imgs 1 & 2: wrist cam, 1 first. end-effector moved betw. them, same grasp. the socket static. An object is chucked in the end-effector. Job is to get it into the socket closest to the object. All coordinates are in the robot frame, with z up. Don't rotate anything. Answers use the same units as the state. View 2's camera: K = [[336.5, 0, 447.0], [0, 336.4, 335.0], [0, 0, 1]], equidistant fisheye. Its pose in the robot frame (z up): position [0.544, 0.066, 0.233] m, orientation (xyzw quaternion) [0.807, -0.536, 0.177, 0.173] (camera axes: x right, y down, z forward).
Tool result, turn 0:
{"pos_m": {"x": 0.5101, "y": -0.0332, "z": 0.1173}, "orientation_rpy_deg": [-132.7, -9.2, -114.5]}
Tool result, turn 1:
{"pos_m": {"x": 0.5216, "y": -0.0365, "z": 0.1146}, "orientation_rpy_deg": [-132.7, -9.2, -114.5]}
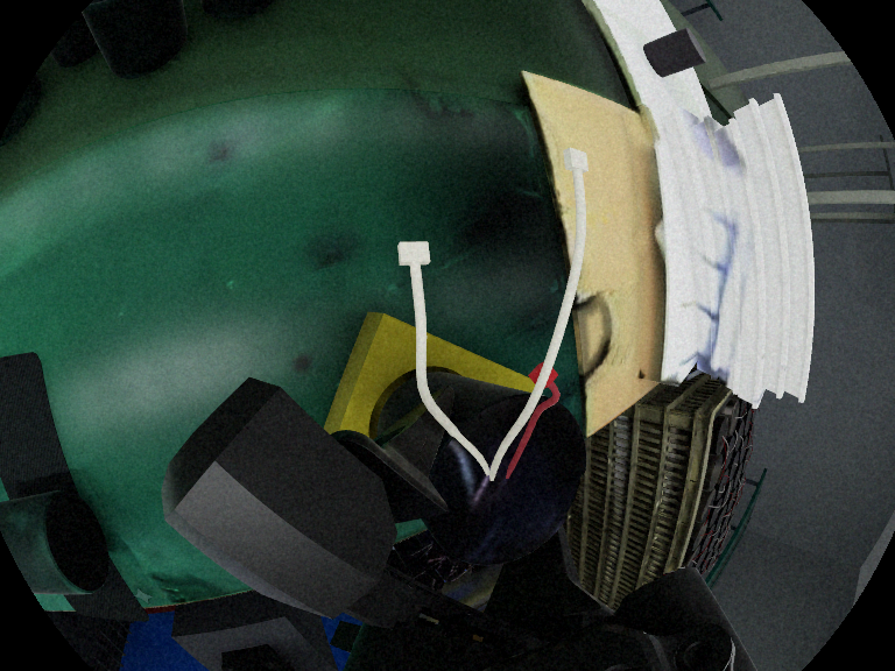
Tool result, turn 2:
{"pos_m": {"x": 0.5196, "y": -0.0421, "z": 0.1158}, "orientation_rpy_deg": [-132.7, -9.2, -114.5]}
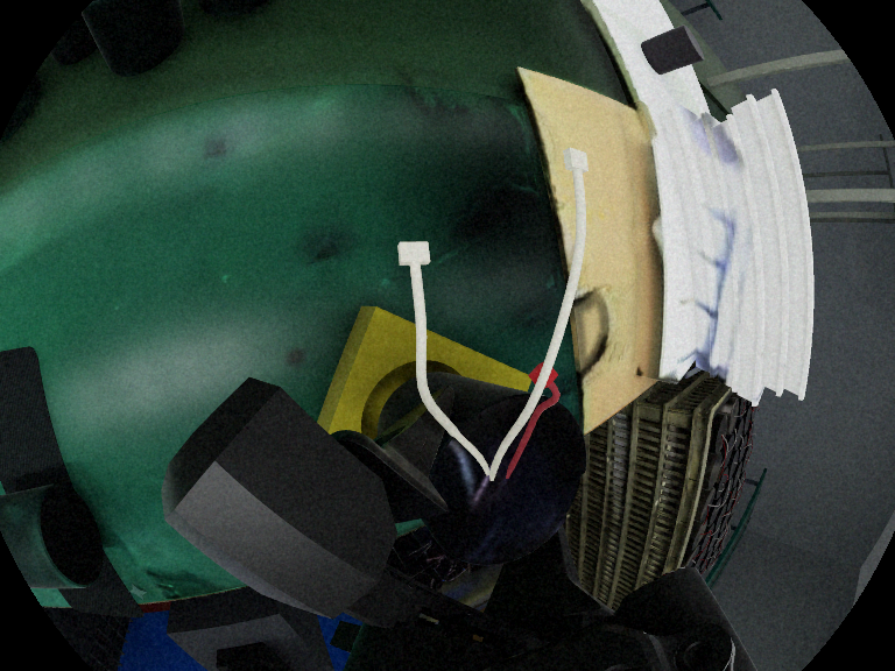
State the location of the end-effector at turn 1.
{"x": 0.5216, "y": -0.0365, "z": 0.1146}
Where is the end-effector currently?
{"x": 0.5196, "y": -0.0421, "z": 0.1158}
